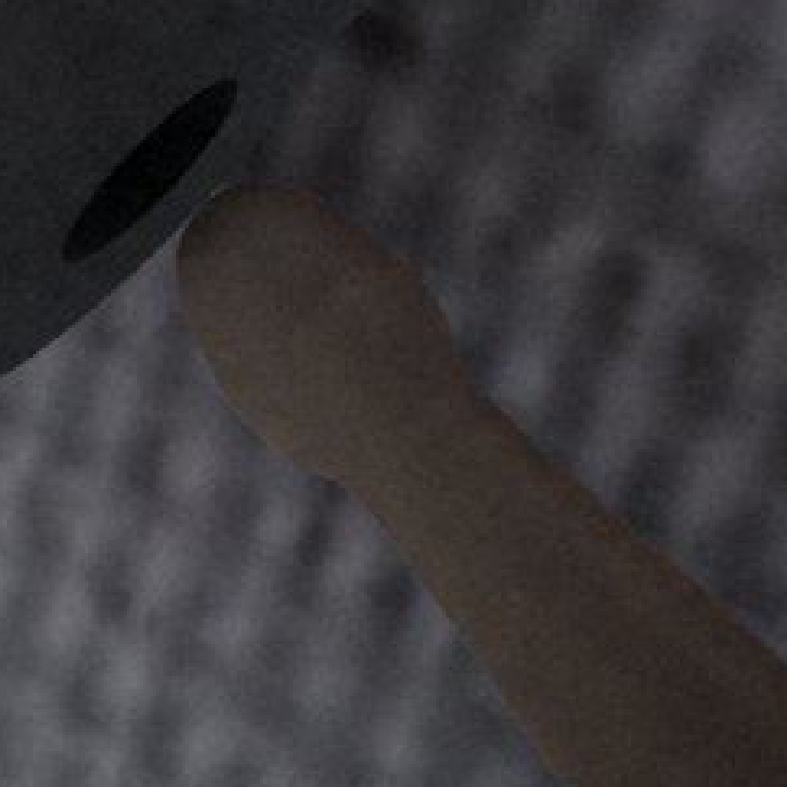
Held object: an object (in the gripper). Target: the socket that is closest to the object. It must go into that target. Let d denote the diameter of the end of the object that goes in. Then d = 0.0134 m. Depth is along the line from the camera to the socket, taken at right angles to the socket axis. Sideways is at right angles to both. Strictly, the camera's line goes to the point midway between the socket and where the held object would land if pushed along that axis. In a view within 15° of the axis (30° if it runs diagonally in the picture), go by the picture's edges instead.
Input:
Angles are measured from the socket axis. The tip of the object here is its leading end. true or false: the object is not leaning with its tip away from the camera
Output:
false
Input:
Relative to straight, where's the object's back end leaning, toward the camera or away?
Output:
It's leaning toward the camera.
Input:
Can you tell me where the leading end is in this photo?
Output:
(207, 206)
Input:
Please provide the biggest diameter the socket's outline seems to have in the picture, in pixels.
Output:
249
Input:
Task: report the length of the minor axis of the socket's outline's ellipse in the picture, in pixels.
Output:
55
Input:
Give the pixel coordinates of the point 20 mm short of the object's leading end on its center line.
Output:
(434, 461)
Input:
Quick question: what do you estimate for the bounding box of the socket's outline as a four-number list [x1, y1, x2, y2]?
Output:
[61, 79, 238, 262]
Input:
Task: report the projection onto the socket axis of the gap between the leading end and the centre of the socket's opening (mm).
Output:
4.1
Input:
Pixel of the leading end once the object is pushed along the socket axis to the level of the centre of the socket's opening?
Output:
(161, 161)
